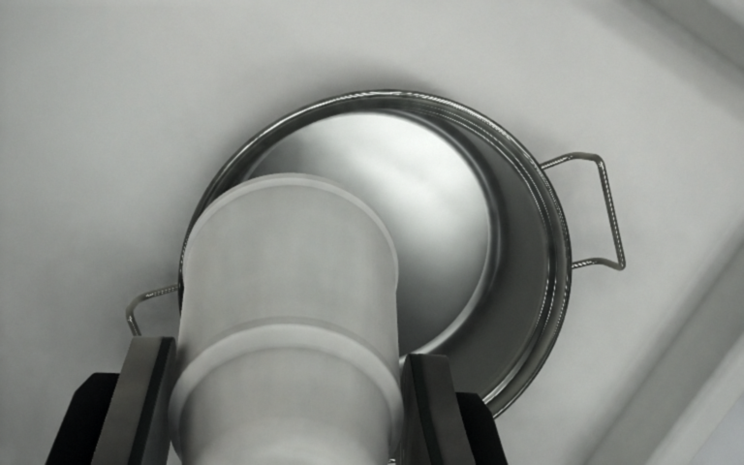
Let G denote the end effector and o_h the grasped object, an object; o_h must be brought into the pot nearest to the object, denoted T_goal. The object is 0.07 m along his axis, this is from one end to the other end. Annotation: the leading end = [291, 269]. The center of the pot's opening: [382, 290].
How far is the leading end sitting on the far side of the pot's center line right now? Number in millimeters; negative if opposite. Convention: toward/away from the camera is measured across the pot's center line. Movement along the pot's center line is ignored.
-20
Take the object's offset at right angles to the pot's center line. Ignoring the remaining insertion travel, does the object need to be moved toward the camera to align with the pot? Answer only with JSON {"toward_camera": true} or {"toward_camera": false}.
{"toward_camera": false}
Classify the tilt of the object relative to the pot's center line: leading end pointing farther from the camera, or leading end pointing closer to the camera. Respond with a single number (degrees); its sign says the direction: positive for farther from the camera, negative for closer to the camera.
-9
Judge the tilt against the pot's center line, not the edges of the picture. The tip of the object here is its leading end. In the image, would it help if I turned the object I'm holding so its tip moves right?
No
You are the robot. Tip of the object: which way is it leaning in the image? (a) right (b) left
a
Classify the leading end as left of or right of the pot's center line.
Left
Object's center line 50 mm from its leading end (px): [287, 422]
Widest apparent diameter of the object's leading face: 213 px
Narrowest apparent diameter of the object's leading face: 184 px
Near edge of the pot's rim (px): [323, 106]
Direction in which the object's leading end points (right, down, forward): [-0.07, -0.46, 0.89]
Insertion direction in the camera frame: [-0.15, -0.29, 0.95]
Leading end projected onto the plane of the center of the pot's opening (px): [286, 240]
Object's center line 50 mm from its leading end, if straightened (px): [311, 373]
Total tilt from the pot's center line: 11°
